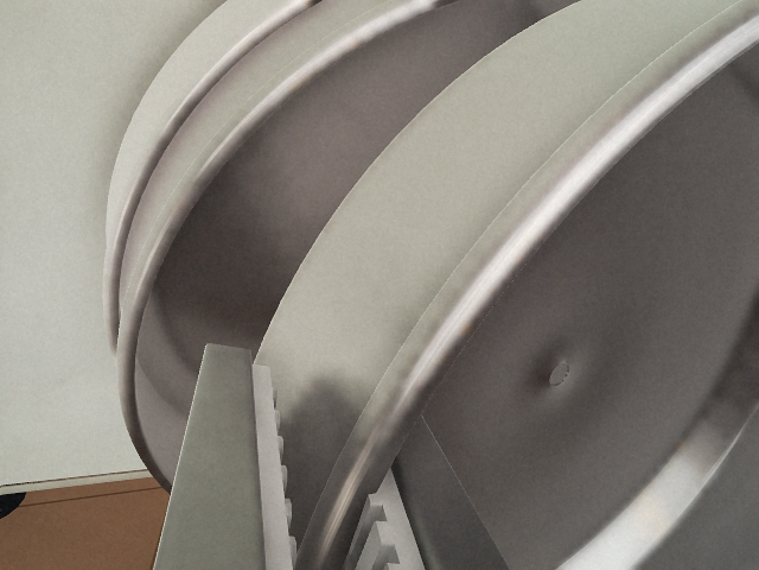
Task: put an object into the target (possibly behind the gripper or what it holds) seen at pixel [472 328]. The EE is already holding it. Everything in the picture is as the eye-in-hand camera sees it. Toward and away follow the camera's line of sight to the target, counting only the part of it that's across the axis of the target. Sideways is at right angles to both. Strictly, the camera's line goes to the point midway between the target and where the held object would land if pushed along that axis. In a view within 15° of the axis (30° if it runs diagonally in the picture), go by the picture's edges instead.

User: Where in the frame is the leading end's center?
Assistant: (553, 370)
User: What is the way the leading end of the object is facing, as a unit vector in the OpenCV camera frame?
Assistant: [-0.50, -0.41, 0.76]
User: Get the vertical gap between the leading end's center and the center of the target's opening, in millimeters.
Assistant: 22
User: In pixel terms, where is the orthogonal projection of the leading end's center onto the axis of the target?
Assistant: (527, 392)
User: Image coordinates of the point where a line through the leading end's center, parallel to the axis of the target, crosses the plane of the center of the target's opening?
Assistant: (495, 308)
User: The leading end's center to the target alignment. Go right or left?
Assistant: Left
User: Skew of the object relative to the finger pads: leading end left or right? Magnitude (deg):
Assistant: 17° left
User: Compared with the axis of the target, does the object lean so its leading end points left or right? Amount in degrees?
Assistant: 10° left
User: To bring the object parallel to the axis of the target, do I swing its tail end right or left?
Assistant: Left
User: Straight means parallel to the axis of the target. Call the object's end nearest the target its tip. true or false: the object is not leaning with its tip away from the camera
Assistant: false
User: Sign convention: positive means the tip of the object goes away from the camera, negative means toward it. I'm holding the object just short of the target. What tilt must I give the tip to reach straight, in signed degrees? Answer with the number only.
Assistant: -5
